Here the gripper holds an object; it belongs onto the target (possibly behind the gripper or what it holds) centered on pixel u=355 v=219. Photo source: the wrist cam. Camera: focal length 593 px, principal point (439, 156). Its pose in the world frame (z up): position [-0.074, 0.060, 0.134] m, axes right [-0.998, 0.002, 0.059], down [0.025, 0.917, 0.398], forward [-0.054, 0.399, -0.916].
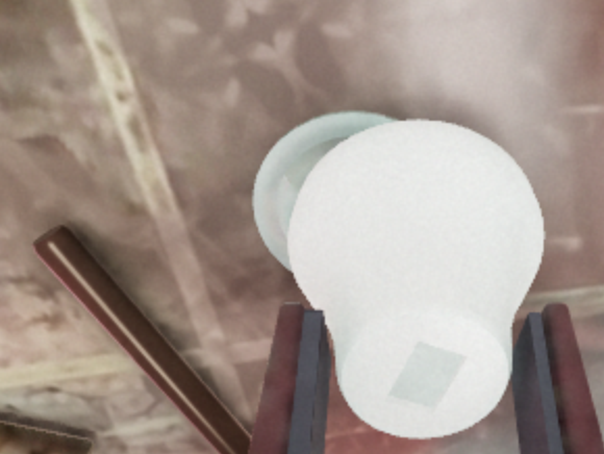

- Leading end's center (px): (416, 229)
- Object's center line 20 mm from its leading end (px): (419, 280)
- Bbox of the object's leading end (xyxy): [294, 117, 535, 324]
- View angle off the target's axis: 30°
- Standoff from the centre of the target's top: 3 mm
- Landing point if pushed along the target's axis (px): (416, 224)

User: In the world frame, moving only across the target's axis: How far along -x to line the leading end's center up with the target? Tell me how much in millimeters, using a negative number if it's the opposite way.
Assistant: -15

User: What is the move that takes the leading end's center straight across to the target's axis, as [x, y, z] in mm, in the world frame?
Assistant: [14.7, -1.8, 0.0]

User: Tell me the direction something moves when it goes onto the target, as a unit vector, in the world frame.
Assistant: [0.00, 0.00, -1.00]

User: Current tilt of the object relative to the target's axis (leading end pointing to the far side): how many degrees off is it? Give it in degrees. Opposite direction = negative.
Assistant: -1

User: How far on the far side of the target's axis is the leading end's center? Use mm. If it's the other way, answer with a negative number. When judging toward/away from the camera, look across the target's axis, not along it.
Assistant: 1

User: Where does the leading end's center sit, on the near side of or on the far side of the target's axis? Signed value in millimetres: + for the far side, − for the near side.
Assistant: 1
